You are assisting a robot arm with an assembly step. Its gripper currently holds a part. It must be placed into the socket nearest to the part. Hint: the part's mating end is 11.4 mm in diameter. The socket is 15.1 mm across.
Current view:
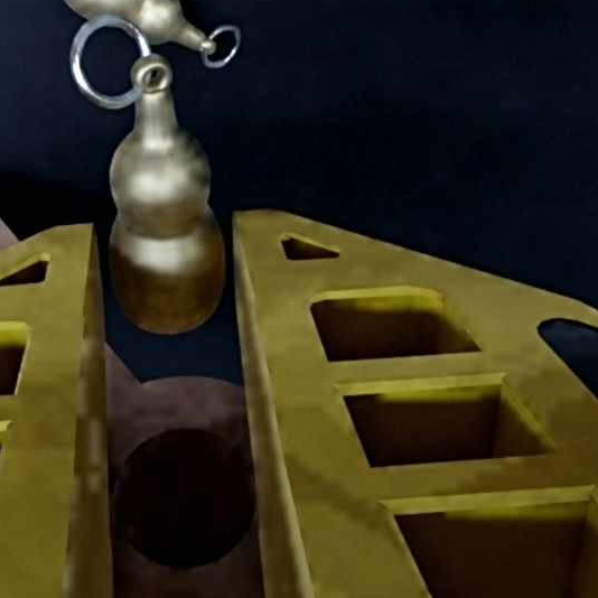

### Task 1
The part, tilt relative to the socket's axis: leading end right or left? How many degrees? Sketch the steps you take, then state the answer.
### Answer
Leading end at (170, 299)
30 mm back along its center line: (147, 28)
If it were straight, that would be at (151, 30)
The difference has a component of 3.3 px left
At about 11.18 px/mm, that's 3.3 / 11.18 = 0.3 mm
Its tail end leans asin(0.3 / 30) = 1° that way, so its leading end points right
=> Right, 1 degree

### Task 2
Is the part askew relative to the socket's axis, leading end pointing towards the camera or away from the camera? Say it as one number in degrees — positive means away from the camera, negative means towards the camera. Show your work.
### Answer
If it were straight, the part would be seen about 47° from end-on
It's seen about 48° from end-on
Its tail end leans 48 - 47 = 1° away from the camera, so its leading end points towards the camera
=> -1

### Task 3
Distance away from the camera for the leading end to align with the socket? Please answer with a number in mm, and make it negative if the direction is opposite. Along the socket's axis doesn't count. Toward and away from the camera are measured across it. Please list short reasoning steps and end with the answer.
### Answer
Leading end at (170, 299), socket at (184, 492)
Gap along the axis ≈ 23.1 mm
Pushed straight in, it lands at (183, 469)
Its miss has a component of 22.9 px away from the camera
Scale that way ≈ 8.88 px/mm
Offset = 22.9 / 8.88 = 2.6 mm
=> -2.6

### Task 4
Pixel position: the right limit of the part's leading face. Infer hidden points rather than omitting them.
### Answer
(223, 294)

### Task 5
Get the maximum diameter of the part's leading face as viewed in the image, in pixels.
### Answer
105 px

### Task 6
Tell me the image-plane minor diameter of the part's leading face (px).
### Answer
77 px

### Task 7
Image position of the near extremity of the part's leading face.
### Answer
(173, 340)

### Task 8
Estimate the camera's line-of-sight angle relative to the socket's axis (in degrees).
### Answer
37 degrees

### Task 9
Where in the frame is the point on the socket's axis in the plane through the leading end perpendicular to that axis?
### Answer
(171, 319)

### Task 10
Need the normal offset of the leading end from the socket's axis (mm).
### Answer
2.6 mm
